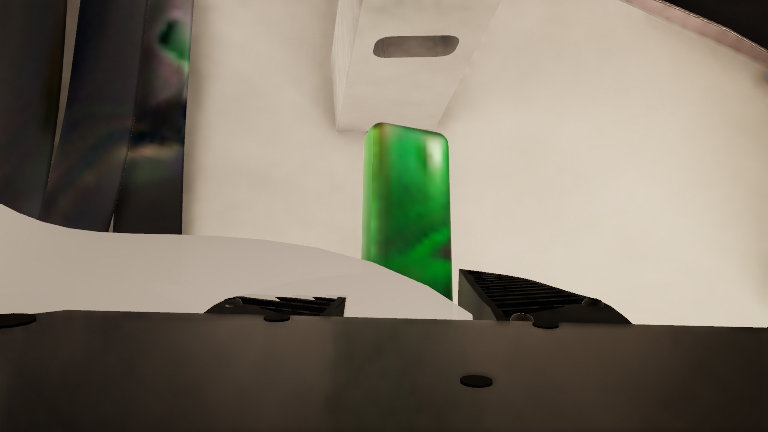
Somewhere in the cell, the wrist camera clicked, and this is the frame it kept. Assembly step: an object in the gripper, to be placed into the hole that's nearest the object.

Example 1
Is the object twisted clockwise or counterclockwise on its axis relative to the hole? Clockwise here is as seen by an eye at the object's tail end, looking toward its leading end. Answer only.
Clockwise
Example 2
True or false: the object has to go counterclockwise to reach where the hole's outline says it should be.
True.
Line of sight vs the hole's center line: 62°
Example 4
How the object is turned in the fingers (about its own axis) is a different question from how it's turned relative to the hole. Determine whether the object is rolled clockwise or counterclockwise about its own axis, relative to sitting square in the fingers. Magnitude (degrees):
Clockwise, 20°
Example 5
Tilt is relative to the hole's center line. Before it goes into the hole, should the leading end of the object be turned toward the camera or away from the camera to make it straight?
toward
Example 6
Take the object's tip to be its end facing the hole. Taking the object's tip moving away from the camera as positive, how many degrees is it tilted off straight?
8°
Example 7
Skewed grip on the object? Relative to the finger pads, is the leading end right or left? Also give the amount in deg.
Right, 1°
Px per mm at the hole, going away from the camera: 1.7
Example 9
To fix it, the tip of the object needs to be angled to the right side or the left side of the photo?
It needs to be angled to the left side.
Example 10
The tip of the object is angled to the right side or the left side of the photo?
It is angled to the right side.
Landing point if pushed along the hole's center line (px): [397, 54]
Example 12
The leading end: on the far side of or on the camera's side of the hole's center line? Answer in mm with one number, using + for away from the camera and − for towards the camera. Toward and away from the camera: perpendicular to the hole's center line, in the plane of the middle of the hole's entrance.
3.0
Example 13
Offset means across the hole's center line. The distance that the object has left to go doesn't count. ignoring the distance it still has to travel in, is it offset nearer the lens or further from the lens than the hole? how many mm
further from the lens, 3.0 mm
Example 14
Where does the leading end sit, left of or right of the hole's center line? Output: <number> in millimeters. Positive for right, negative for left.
-5.3
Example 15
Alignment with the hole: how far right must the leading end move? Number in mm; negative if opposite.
5.3
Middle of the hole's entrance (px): [415, 46]
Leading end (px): [406, 131]
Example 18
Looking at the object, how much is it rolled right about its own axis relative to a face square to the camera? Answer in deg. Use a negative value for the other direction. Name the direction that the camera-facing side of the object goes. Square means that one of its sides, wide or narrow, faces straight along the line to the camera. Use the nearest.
19
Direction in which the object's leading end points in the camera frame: [0.03, -0.92, 0.38]
